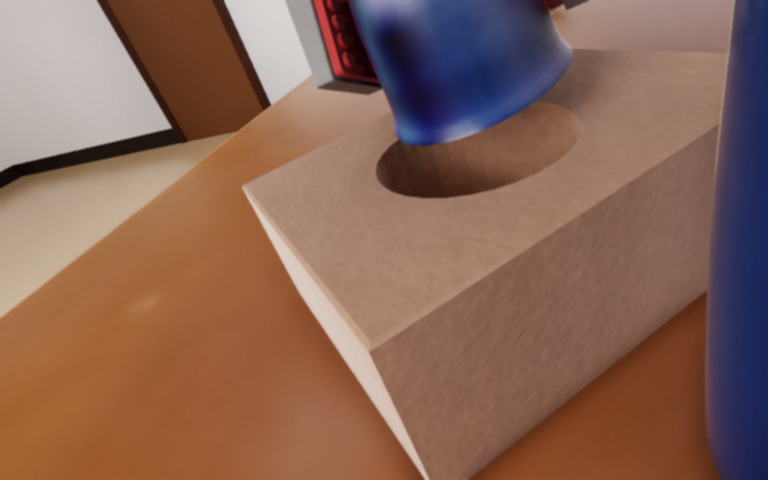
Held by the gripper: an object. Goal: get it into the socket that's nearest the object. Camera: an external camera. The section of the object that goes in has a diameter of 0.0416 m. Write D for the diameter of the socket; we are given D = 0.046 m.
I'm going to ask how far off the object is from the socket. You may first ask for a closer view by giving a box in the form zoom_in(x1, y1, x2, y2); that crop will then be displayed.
zoom_in(328, 0, 768, 440)
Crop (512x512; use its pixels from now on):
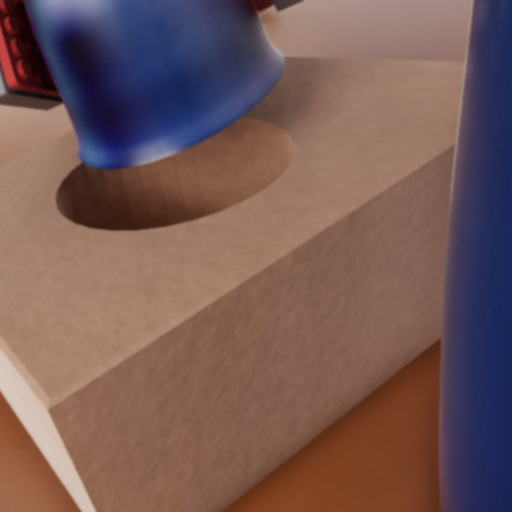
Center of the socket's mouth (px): (167, 166)
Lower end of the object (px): (172, 103)
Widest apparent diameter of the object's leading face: 228 px
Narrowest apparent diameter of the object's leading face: 81 px
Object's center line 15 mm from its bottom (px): (142, 30)
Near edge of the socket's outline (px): (176, 224)
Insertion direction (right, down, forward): [0.30, 0.79, 0.53]
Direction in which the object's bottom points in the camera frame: [0.47, 0.70, 0.53]
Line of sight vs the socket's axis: 66.4°
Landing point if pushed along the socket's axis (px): (181, 150)
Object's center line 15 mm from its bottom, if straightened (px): (156, 22)

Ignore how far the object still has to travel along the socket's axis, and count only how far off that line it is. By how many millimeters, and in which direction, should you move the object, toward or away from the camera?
6.5 mm toward the camera

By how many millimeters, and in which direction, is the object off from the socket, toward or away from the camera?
6.5 mm away from the camera

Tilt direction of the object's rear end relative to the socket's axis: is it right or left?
Left

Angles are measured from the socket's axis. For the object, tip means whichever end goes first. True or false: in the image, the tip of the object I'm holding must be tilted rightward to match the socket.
False

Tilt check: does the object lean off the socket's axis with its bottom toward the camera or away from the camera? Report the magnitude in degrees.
Away, 4.0°

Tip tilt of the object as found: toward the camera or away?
As found, the tip is tilted 4.0° away from the camera.

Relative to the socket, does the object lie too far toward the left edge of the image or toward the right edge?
It lies too far toward the right edge.

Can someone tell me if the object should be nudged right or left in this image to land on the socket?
It should be nudged left.
